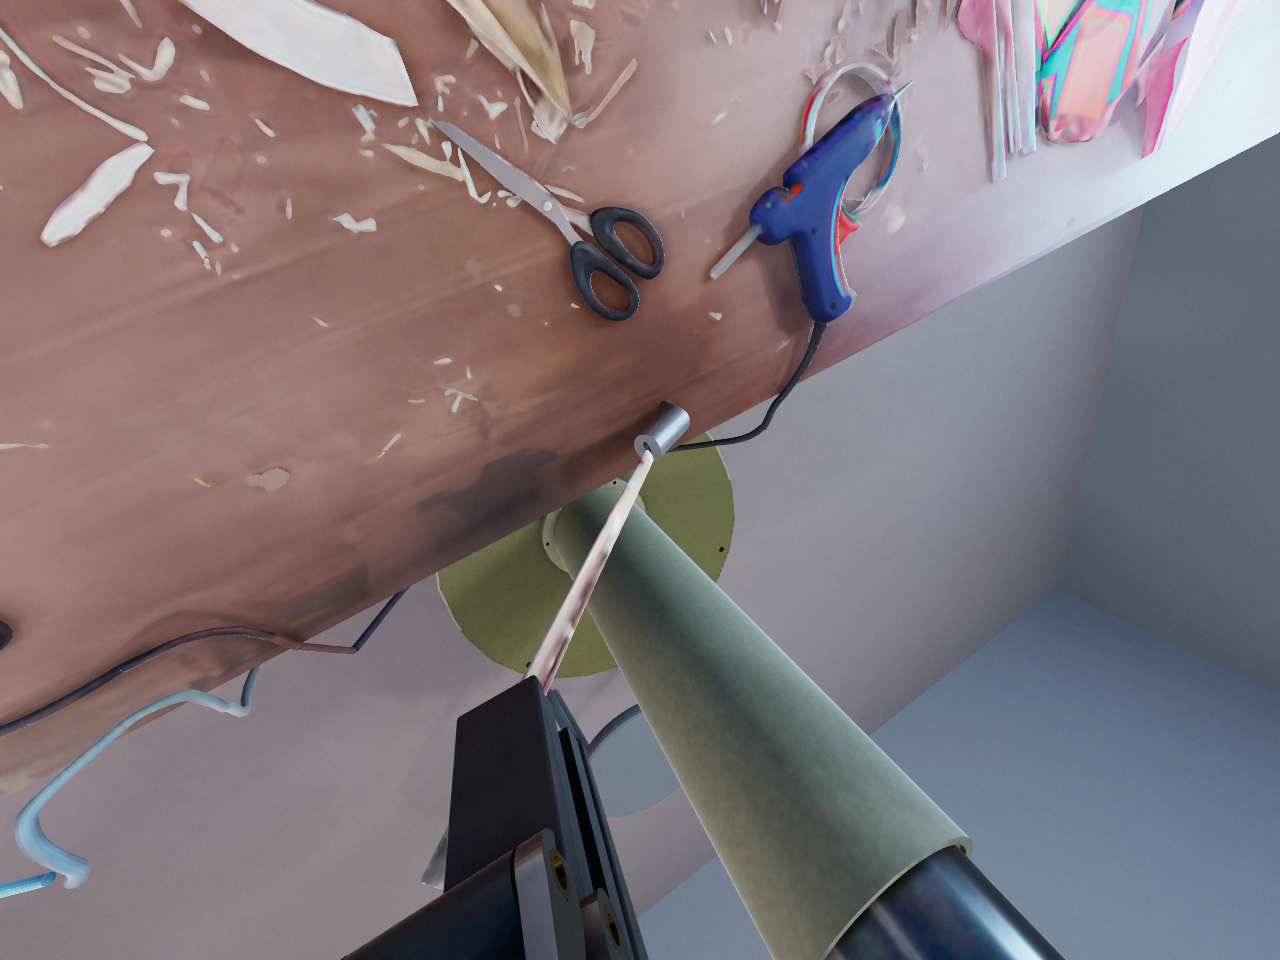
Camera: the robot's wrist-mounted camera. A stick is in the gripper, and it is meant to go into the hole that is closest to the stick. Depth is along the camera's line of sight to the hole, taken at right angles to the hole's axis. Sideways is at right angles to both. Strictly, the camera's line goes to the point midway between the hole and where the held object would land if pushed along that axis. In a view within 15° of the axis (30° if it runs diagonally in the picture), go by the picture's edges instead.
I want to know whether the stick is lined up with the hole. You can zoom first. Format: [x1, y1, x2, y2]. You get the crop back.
[610, 400, 710, 500]
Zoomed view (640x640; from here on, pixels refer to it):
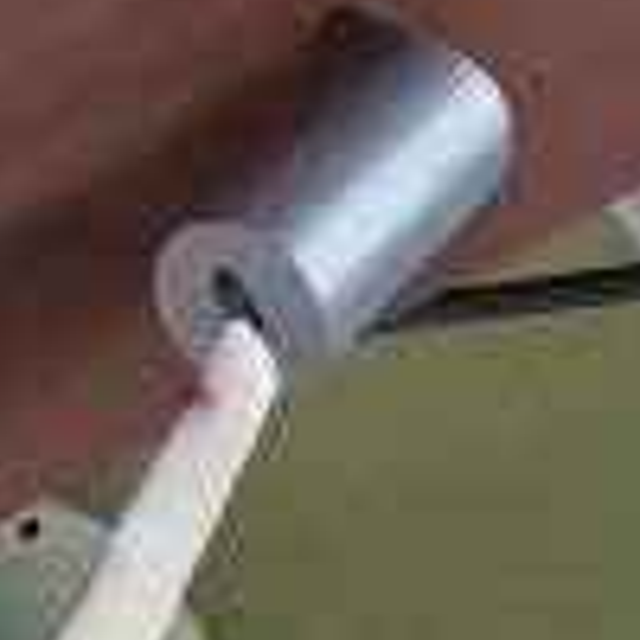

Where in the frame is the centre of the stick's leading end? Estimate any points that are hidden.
(253, 352)

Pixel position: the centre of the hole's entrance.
(239, 310)

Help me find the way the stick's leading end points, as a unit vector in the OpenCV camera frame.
[0.23, -0.48, 0.85]

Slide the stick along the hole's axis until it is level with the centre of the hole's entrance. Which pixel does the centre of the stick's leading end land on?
(306, 299)

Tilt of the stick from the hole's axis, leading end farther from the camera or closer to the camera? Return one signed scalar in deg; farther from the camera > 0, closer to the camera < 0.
16.0

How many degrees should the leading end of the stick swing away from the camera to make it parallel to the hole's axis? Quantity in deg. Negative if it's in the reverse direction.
-16.0

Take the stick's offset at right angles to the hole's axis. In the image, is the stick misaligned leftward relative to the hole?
No

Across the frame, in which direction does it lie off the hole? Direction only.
right

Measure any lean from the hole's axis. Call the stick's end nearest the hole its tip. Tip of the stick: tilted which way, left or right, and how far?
8.7° to the left

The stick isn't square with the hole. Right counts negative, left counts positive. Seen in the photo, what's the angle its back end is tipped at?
-8.7°

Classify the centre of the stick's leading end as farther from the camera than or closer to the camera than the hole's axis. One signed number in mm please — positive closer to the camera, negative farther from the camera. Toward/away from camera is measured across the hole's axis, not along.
7.7

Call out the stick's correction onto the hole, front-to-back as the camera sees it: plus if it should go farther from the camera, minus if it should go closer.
+7.7 mm
